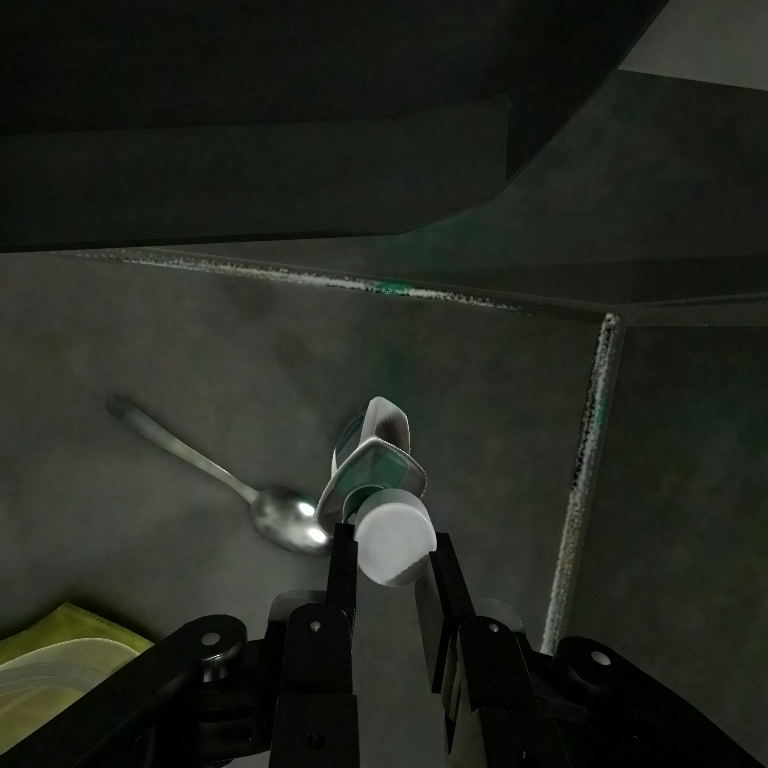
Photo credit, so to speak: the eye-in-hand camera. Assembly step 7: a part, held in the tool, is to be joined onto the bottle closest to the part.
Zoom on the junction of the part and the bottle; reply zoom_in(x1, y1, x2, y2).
zoom_in(300, 440, 480, 620)
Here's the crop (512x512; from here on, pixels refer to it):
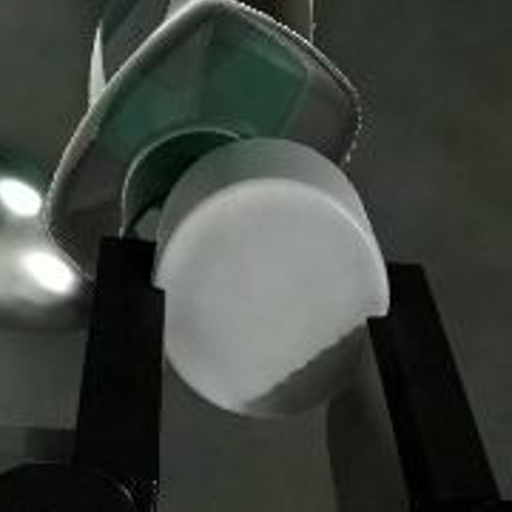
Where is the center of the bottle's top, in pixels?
(203, 264)
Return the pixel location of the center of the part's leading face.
(263, 244)
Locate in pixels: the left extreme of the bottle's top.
(116, 269)
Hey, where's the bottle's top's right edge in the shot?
(290, 258)
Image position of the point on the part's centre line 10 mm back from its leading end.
(266, 273)
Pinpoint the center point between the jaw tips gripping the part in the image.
(254, 326)
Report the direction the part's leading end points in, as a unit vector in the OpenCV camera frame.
[-0.01, 0.01, 1.00]
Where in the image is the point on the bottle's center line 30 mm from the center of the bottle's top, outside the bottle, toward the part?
(205, 415)
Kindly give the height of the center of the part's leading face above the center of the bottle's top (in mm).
8.4
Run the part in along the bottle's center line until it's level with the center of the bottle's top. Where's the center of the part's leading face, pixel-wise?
(259, 210)
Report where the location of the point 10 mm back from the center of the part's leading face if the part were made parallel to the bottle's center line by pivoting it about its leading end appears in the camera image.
(268, 289)
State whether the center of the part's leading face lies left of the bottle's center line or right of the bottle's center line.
Right
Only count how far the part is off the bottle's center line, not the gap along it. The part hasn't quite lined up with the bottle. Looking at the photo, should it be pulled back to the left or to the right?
It should be pulled back to the left.
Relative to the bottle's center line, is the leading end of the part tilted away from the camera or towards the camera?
Away
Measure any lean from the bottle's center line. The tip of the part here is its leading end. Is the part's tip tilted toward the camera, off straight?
No.
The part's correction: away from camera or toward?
Away from the camera.
